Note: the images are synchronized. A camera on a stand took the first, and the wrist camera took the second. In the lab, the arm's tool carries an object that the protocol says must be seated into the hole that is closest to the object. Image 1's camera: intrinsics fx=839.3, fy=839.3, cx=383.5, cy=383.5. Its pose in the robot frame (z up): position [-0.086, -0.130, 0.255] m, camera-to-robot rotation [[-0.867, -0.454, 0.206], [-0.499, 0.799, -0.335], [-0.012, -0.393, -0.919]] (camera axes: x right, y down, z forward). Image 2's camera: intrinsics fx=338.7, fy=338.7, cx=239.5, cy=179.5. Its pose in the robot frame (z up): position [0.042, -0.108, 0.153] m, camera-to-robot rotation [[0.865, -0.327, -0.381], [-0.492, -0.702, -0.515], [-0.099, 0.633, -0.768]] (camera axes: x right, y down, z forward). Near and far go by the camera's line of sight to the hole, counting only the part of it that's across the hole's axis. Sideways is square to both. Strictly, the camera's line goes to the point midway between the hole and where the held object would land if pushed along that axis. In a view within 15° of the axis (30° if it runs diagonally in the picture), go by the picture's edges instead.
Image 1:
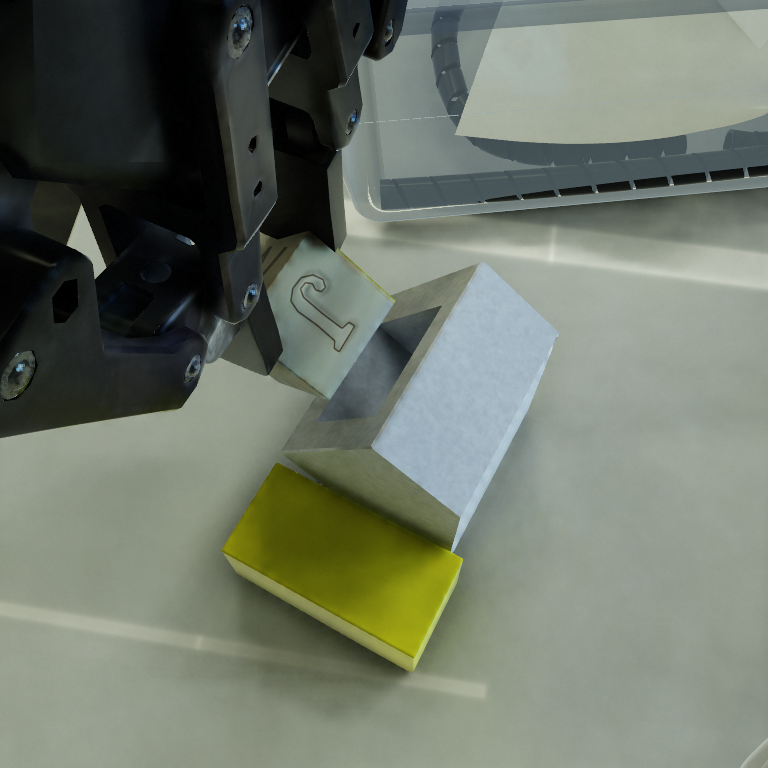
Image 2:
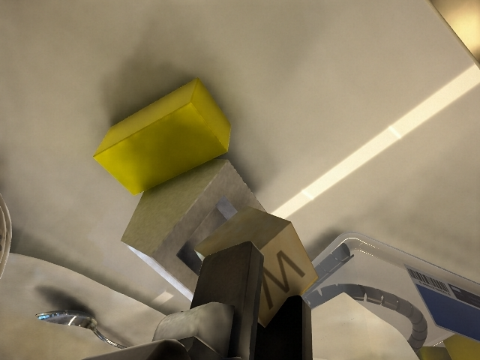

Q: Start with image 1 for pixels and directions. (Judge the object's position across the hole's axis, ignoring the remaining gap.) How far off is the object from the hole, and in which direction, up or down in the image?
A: 2.4 mm down

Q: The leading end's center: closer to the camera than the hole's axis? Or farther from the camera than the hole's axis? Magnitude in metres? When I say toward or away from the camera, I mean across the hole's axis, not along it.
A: Closer, 0.0019 m

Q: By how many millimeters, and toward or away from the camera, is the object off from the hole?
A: 1.9 mm toward the camera.

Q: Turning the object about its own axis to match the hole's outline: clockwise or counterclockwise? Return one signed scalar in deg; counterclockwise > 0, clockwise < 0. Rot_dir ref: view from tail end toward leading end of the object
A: 9

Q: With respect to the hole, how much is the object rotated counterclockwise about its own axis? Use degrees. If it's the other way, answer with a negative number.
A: -9

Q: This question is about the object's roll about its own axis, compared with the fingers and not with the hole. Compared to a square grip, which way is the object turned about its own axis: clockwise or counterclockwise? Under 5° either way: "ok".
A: Clockwise

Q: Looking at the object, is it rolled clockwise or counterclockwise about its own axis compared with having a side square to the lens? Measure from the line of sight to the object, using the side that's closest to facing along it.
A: Counterclockwise

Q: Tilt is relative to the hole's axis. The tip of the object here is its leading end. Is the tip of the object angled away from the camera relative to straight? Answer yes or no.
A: yes

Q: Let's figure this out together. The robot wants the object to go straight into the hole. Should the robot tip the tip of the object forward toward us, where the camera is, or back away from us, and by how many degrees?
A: Forward toward us, 10 degrees.
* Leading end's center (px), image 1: [335, 343]
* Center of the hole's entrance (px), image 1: [376, 366]
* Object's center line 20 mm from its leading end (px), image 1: [279, 296]
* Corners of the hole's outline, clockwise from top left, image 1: [377, 324], [443, 303], [375, 416], [314, 423]
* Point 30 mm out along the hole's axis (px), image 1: [290, 294]
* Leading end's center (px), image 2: [236, 251]
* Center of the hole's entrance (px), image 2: [222, 246]
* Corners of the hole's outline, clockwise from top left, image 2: [223, 193], [259, 239], [220, 297], [175, 255]
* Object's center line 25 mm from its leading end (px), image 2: [270, 273]
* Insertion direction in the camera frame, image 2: [-0.66, -0.08, 0.75]
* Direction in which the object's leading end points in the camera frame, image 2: [-0.53, -0.17, 0.83]
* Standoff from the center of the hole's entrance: 0.0132 m
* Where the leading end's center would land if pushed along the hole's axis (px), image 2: [217, 244]
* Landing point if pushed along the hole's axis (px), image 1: [372, 374]
